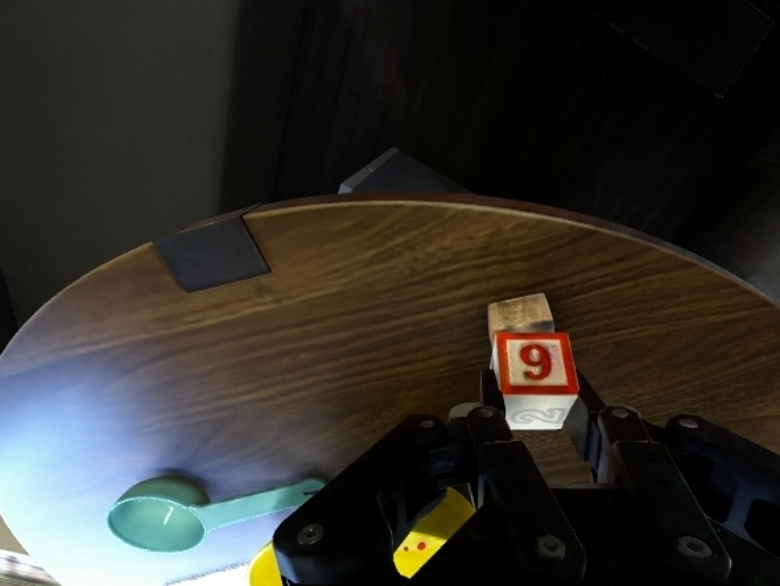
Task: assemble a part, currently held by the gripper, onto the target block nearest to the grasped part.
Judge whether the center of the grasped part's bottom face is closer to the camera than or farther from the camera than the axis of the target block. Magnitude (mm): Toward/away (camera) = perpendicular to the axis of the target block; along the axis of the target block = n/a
closer, 4.2 mm
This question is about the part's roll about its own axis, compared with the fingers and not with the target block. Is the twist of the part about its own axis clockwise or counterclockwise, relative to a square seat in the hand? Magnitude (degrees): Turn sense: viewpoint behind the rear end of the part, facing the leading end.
clockwise, 1 degree
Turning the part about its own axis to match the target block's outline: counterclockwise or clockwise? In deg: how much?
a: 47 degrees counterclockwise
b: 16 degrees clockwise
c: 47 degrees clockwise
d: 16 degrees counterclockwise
d
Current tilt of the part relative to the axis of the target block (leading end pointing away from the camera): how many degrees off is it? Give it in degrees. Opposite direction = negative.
-21
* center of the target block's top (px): (525, 352)
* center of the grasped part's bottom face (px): (525, 353)
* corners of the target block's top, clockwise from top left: (487, 332), (553, 318), (560, 371), (500, 382)
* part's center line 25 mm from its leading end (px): (531, 404)
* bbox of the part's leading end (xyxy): [488, 331, 568, 372]
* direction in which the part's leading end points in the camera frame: [0.00, -0.84, 0.54]
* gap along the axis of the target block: 7.0 mm
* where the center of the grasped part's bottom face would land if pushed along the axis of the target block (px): (524, 344)
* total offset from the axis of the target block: 4.2 mm
